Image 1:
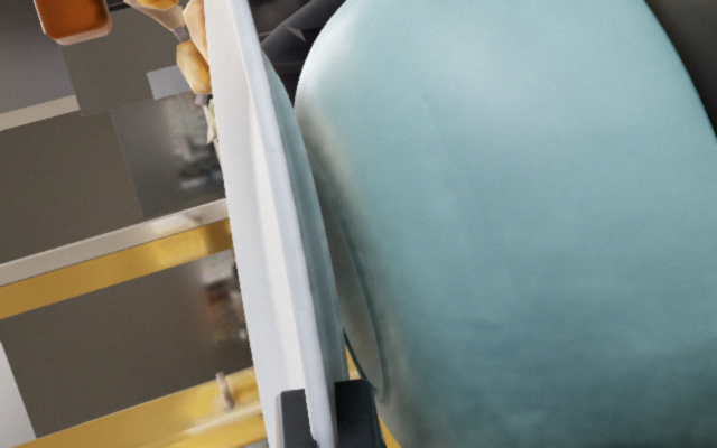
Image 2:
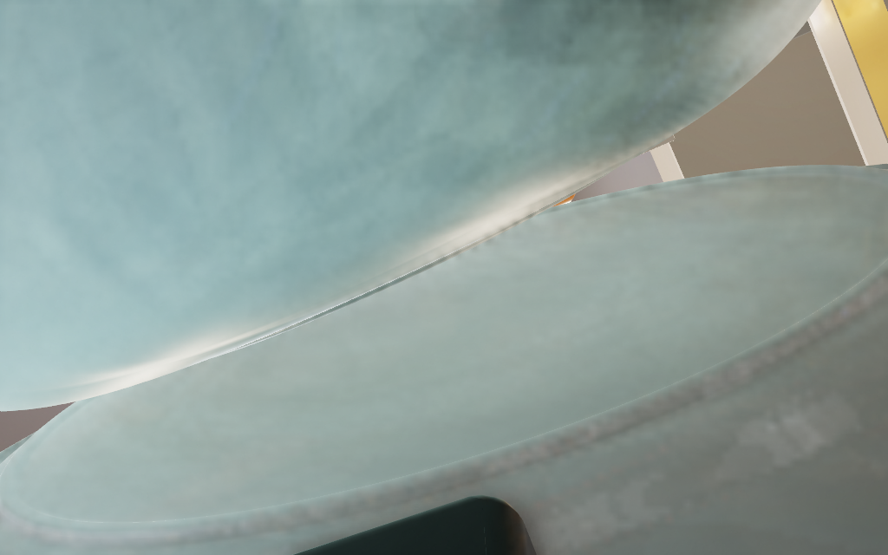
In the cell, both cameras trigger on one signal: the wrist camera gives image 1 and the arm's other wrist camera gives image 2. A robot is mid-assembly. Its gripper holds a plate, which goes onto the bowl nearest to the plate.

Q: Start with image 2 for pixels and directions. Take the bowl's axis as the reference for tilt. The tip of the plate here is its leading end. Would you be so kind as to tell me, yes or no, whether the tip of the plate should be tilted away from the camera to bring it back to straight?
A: Yes
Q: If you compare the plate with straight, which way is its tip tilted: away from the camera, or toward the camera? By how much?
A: Toward the camera, 3 degrees
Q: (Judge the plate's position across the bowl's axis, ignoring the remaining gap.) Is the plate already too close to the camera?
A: No
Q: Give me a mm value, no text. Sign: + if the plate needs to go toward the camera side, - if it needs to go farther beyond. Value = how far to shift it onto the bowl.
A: 3.5
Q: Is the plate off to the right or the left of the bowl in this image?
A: The right
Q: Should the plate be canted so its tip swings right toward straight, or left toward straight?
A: Left
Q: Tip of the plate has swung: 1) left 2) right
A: 2
